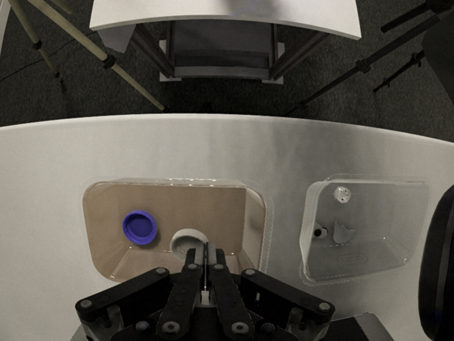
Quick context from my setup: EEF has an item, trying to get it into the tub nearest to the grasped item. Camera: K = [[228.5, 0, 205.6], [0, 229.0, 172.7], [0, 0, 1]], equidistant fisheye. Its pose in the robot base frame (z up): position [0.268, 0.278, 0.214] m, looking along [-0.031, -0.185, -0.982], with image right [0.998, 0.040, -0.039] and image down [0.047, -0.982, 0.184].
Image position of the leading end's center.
(190, 243)
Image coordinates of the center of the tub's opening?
(168, 243)
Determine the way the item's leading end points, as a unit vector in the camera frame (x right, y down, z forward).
[0.10, -0.37, 0.92]
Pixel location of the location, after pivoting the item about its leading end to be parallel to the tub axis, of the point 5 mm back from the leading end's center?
(190, 246)
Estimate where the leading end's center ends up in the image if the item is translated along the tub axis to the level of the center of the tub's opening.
(191, 239)
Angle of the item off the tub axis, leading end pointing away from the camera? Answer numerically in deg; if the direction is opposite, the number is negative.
-12
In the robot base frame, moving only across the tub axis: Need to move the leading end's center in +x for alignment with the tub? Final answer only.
No
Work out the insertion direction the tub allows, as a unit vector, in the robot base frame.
[0.00, 0.00, -1.00]
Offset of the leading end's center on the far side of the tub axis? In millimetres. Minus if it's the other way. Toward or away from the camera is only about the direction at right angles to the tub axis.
-10
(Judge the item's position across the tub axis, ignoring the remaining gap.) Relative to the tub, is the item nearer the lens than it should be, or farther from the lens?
Nearer
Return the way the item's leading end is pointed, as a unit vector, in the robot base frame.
[0.06, 0.20, -0.98]
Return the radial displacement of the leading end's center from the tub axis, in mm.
20 mm
